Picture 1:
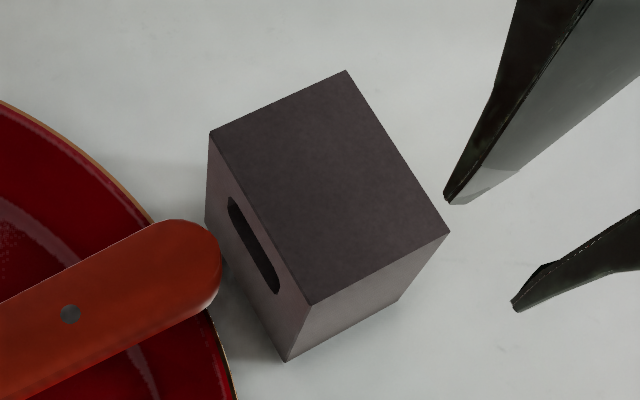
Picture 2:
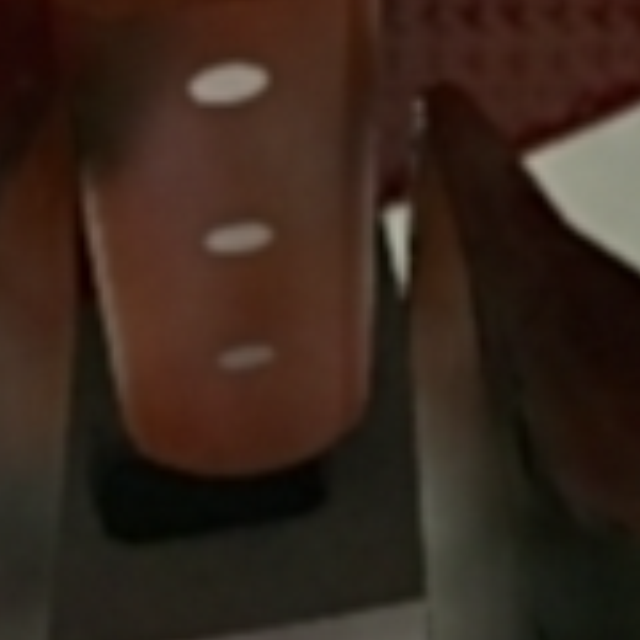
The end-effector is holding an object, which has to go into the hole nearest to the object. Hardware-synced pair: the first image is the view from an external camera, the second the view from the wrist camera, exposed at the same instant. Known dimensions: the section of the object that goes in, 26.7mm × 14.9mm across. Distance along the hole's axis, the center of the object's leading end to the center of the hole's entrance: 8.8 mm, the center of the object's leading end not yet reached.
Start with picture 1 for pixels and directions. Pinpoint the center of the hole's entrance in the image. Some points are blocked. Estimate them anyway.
(252, 245)
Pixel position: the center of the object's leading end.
(215, 247)
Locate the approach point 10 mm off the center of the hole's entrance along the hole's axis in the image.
(221, 262)
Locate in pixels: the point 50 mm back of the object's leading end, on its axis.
(47, 333)
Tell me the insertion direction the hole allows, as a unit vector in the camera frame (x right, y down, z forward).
[0.85, -0.43, 0.30]
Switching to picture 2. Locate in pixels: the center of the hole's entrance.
(208, 461)
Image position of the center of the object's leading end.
(244, 411)
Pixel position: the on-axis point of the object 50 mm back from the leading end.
(233, 255)
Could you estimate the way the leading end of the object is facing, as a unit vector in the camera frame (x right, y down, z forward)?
[0.00, 0.49, 0.87]
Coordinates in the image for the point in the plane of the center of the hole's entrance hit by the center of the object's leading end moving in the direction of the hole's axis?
(245, 431)
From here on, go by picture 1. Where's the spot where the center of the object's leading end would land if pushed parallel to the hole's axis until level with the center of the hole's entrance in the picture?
(243, 234)
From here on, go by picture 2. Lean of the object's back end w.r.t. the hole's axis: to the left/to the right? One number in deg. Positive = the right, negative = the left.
-1
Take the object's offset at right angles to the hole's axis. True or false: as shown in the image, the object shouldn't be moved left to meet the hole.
False
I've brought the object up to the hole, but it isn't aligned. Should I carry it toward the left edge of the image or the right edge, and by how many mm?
The left edge, 5 mm
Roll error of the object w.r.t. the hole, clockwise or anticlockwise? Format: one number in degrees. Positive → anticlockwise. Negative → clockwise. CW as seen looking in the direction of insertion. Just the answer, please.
-2
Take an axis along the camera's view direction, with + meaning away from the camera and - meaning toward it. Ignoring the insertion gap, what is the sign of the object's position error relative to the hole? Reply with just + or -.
+
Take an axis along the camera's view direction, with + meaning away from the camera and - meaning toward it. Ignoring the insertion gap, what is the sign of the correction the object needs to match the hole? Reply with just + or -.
-
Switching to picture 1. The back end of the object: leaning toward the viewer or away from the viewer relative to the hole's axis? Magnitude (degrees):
0 degrees
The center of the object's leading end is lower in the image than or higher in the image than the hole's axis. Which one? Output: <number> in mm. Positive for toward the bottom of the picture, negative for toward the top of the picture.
-4
